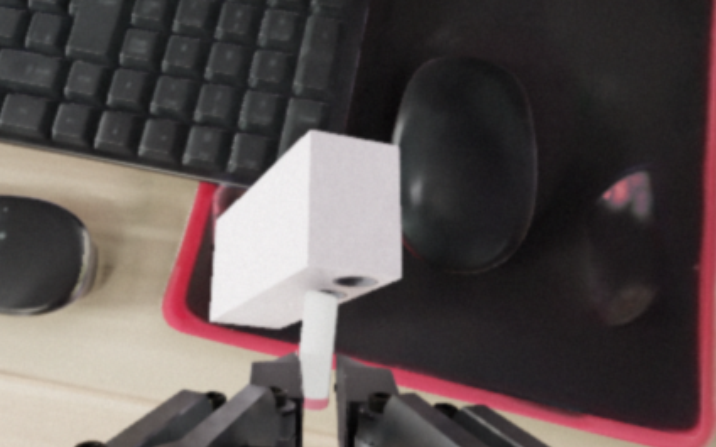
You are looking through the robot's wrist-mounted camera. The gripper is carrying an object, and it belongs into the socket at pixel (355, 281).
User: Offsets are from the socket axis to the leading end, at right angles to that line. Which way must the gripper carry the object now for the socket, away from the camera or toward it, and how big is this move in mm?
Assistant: Toward the camera, 6 mm.
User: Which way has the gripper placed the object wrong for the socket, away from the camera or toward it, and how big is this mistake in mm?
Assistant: Away from the camera, 6 mm.
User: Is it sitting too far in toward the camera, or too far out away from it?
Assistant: Too far out away from it
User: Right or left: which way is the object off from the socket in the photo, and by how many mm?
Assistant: Left, 10 mm
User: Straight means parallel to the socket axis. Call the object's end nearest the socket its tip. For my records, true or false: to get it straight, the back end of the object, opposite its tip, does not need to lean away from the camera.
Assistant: True
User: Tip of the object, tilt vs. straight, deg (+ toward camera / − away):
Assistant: 15°
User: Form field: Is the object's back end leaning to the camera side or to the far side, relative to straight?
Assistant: The back end leans 15° to the far side.
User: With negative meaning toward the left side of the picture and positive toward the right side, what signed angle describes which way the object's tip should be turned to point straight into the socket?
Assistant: -5°
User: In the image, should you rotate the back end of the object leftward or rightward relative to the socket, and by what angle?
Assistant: Rightward, 5°
